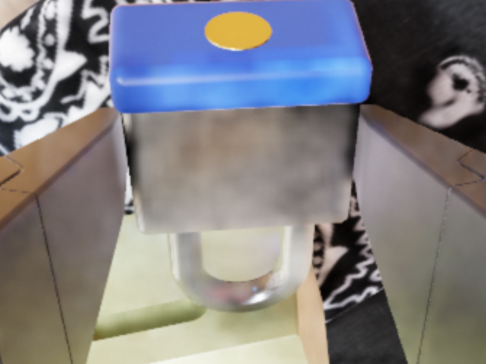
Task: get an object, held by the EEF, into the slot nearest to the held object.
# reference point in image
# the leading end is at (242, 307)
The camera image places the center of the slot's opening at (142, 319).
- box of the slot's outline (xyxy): [77, 296, 208, 342]
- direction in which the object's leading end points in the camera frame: [-0.04, 0.67, 0.74]
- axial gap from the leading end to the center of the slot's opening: 2 mm
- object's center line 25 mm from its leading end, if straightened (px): (210, 216)
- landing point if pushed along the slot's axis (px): (244, 314)
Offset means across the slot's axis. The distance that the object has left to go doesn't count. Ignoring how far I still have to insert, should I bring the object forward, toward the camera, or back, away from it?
I should bring it back.
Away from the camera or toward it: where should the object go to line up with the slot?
Away from it
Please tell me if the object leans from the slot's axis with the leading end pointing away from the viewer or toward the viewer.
away
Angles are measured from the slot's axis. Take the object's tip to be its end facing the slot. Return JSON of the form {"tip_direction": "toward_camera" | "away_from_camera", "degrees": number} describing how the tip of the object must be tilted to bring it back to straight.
{"tip_direction": "toward_camera", "degrees": 15}
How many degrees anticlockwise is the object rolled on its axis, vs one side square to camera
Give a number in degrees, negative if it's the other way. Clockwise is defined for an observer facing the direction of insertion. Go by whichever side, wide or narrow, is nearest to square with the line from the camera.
+4
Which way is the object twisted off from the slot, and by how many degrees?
Counterclockwise, 4°
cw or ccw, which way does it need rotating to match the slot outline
cw
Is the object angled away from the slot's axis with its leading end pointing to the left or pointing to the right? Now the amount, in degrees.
11° left
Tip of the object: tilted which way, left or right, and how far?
11° to the left
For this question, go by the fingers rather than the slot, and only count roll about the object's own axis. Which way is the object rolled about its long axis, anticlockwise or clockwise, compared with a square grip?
anticlockwise
